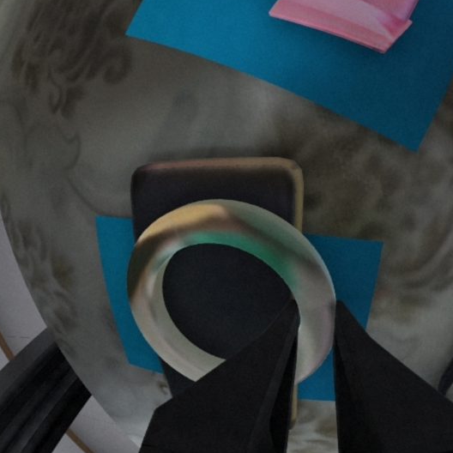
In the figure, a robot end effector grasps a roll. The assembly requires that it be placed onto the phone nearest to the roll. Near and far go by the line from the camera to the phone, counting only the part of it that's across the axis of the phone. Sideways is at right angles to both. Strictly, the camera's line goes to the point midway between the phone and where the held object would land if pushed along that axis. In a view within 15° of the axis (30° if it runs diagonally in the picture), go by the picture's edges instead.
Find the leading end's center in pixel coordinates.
[227, 306]
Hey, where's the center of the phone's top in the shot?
[213, 334]
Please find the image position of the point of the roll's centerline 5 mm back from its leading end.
[224, 312]
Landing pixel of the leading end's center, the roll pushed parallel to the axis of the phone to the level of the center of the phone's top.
[231, 299]
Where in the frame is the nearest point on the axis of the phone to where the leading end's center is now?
[210, 342]
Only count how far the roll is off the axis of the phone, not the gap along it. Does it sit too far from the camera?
No.
